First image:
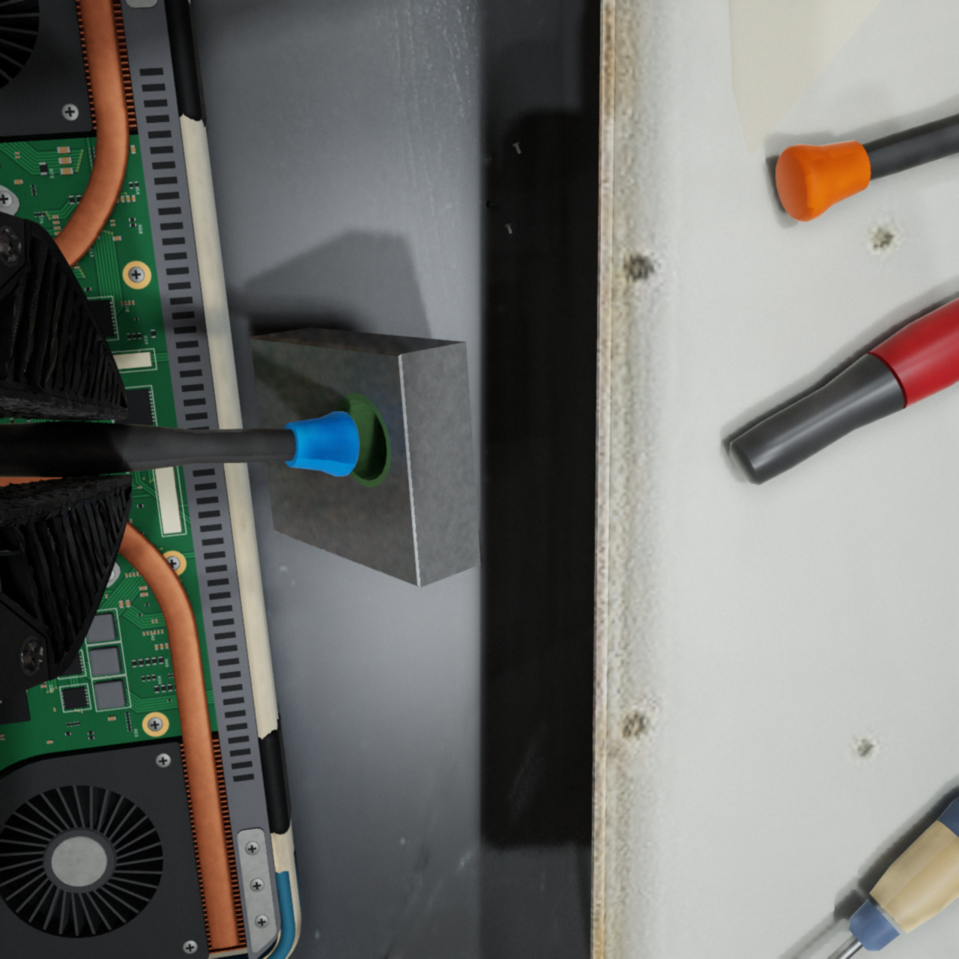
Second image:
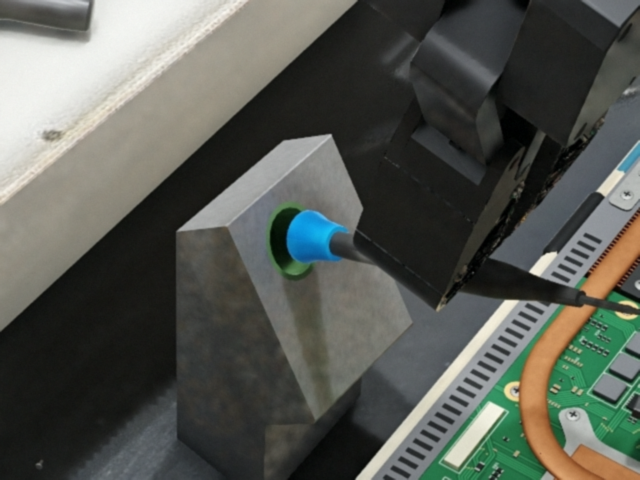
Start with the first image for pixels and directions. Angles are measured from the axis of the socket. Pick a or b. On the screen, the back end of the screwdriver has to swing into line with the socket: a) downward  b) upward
a
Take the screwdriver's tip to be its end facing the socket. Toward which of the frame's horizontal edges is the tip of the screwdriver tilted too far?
Toward the bottom edge
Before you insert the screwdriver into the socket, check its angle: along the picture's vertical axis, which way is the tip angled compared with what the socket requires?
Down
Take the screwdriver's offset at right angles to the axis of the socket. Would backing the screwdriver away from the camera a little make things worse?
No
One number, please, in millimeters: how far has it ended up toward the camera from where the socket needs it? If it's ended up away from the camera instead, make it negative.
+1.6 mm
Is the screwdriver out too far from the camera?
No
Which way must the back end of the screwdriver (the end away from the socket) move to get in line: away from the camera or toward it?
Toward it
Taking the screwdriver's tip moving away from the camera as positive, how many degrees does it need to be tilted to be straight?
8°
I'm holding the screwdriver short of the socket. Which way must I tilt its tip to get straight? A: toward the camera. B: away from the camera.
B
